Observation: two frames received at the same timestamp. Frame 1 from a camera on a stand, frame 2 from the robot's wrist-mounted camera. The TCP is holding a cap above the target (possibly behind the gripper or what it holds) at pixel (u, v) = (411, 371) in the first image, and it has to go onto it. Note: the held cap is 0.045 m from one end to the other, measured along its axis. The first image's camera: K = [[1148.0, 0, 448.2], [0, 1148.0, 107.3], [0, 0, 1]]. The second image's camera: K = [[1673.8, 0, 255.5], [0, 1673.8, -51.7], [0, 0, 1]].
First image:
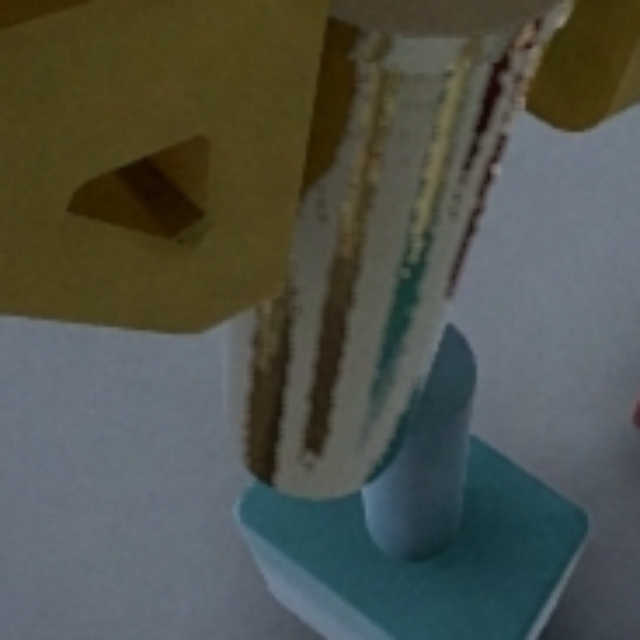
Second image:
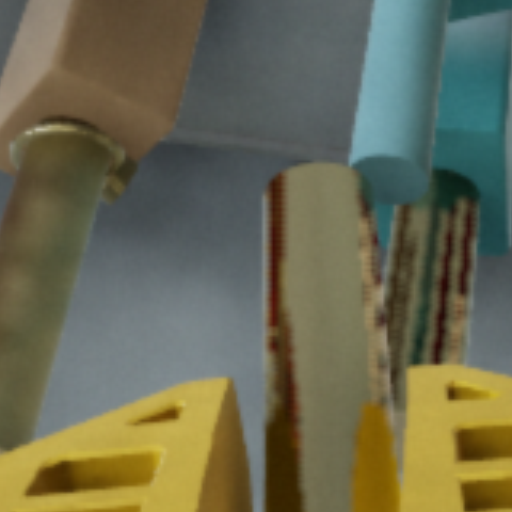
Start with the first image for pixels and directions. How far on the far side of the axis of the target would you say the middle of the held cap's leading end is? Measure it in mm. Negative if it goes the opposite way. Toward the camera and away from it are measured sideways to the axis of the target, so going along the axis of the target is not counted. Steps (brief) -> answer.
The first image: leading end at x=317, y=408, target at x=411, y=371
The second image: leading end at x=318, y=196, target at x=387, y=180
Let g be the gap along the axis, d the offset away from the first image's camera, and s the offset to the right in the first image
s ≈ -6.7 mm
In the first image it looks -2.3 mm out along the axis: 0.36 g + 0.93 d + 0.1 s = -2.3
In the second image it looks 2.9 mm out along the axis: 0.81 g - 0.56 d + 0.19 s = 2.9
Solving: g = 3.1 mm, d = -3.0 mm
So: -3.0
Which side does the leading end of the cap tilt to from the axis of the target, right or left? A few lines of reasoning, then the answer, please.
Leading end at x=317, y=408
30 mm back along its center line: x=368, y=134
If it were straight, that would be at x=271, y=181
The difference has a component of 101.0 px right
At about 21.47 px/mm, that's 101.0 / 21.47 = 4.7 mm
Its tail end leans asin(4.7 / 30) = 9° that way, so its leading end points left
So: left
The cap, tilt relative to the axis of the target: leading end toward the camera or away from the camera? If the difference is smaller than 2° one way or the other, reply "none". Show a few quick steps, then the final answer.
If it were straight, the cap would be seen about 20° from end-on
It's seen about 25° from end-on
Its tail end leans 25 - 20 = 5° away from the camera, so its leading end points toward the camera
So: toward
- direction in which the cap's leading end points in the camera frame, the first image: [-0.17, 0.63, 0.75]
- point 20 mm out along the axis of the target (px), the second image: x=366, y=333
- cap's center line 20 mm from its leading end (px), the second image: x=325, y=352
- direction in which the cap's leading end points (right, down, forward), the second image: [-0.01, -0.71, 0.71]
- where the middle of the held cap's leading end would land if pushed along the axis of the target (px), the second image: x=322, y=174
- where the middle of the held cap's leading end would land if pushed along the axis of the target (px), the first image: x=321, y=423
